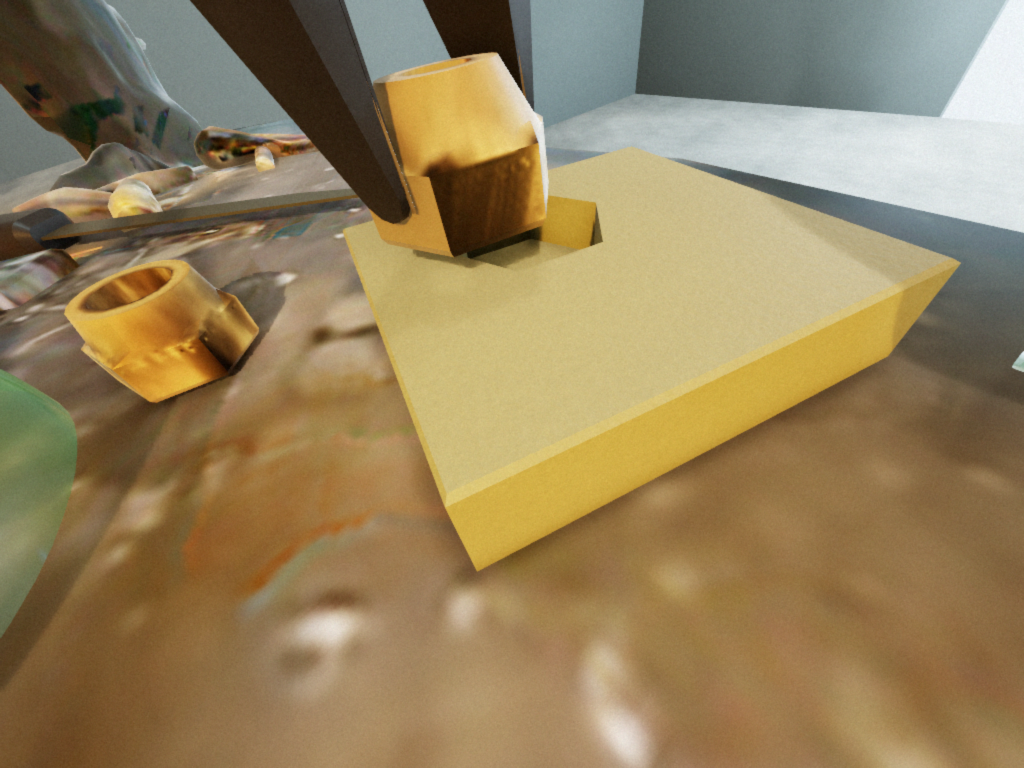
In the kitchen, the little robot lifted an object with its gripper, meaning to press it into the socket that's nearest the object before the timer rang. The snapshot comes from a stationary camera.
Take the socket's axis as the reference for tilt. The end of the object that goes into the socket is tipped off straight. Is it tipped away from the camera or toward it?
toward
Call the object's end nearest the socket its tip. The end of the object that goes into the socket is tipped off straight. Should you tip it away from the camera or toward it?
away
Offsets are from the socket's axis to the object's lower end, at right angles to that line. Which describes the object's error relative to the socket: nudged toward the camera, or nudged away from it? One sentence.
It's nudged toward the camera.
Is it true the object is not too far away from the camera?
Yes
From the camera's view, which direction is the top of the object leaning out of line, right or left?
Left
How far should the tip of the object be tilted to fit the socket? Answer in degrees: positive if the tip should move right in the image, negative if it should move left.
-3°
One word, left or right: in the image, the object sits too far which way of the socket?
left
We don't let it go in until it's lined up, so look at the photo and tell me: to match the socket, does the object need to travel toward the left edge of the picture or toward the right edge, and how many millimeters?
Toward the right edge, 8.8 mm
